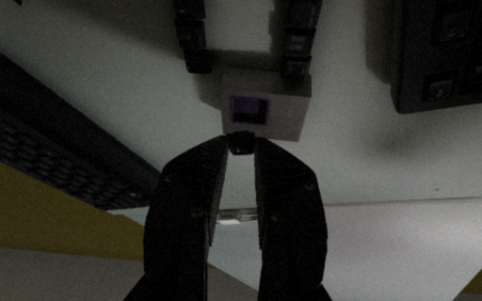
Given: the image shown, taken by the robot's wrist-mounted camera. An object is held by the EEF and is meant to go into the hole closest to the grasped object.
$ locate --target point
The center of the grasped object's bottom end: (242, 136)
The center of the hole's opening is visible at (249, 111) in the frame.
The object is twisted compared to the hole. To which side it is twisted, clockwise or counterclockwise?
Counterclockwise

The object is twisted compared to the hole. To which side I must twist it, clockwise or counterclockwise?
Clockwise

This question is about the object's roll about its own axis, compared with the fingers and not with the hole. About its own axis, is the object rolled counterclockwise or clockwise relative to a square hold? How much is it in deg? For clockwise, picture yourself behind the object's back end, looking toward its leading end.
Counterclockwise, 9 degrees

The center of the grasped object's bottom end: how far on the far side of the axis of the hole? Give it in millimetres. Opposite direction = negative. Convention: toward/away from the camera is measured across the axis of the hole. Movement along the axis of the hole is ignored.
0.9

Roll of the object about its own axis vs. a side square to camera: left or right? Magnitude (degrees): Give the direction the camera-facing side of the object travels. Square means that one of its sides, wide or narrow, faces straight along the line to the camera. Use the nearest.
Left, 9 degrees

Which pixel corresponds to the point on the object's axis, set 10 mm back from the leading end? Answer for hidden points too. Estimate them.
(241, 147)

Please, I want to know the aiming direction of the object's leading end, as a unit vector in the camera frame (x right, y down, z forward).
[0.03, -0.77, 0.64]

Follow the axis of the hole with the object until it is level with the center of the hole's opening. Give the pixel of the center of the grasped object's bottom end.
(246, 111)
